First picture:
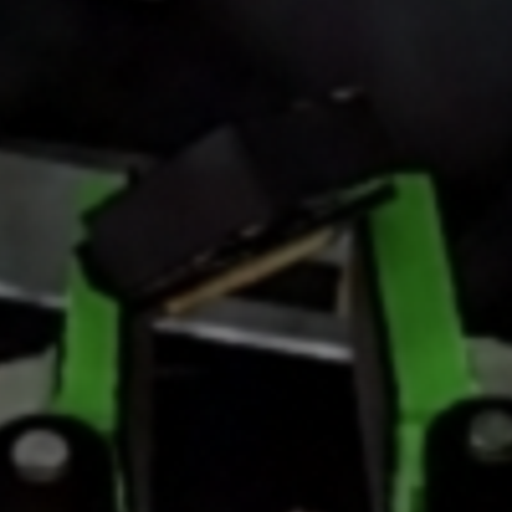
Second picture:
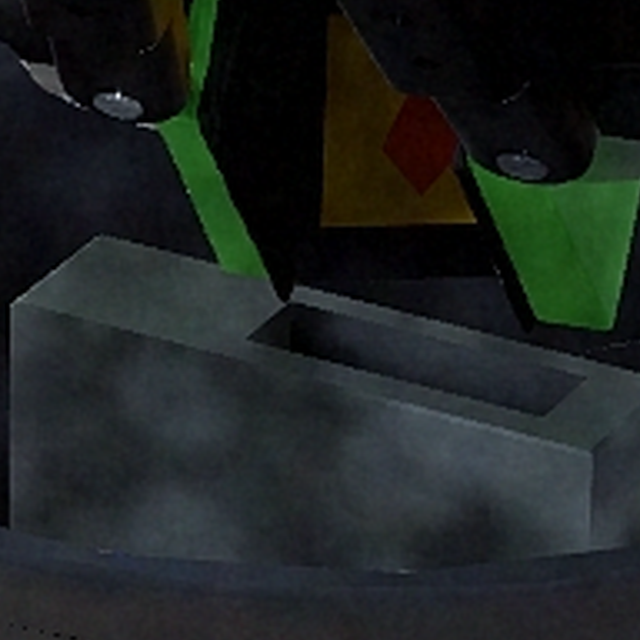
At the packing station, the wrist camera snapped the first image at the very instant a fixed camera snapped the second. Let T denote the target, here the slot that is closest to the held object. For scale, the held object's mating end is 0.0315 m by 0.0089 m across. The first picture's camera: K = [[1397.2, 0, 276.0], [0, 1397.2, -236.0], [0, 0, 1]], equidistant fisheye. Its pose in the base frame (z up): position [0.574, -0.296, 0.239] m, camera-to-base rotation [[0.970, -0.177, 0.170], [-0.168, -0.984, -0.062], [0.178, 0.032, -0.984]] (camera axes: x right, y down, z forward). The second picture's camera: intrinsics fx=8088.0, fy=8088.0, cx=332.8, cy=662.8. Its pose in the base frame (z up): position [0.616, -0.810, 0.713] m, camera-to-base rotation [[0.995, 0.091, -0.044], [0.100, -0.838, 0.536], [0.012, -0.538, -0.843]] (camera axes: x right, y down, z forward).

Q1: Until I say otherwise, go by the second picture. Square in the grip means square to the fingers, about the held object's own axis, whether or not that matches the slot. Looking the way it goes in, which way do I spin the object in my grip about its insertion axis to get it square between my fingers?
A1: Clockwise
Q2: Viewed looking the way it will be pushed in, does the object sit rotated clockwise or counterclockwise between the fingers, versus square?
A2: counterclockwise
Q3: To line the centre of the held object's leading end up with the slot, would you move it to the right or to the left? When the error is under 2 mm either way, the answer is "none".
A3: none
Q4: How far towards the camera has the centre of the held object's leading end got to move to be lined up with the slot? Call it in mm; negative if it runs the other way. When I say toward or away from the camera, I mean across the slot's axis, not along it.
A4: -0.1
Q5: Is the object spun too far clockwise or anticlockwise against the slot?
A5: anticlockwise
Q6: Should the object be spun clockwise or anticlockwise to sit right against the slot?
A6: clockwise
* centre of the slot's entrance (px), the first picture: (233,260)
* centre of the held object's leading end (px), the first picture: (230,255)
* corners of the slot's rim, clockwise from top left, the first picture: (115,200), (365,244), (353,317), (101,273)
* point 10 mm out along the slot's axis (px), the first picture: (234,253)
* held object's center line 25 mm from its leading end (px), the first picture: (235,231)
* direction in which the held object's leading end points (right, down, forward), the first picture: [-0.05, 0.44, 0.90]
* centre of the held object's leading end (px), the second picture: (412,262)
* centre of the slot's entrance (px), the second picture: (415,358)
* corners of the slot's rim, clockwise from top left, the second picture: (244,339), (290,300), (587,377), (543,417)
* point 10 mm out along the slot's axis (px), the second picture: (418,265)
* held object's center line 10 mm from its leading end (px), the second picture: (416,168)
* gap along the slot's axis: 10.3 mm
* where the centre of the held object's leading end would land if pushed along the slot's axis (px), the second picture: (409,358)
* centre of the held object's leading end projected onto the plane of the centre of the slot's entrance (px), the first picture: (229,262)
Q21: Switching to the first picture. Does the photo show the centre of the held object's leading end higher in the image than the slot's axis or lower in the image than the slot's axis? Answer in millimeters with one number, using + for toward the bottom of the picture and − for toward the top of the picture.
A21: 0.2
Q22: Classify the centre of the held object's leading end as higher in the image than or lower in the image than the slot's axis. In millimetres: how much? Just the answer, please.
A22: 0.2 mm lower
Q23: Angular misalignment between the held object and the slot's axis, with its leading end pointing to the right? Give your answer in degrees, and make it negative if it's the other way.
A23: -1
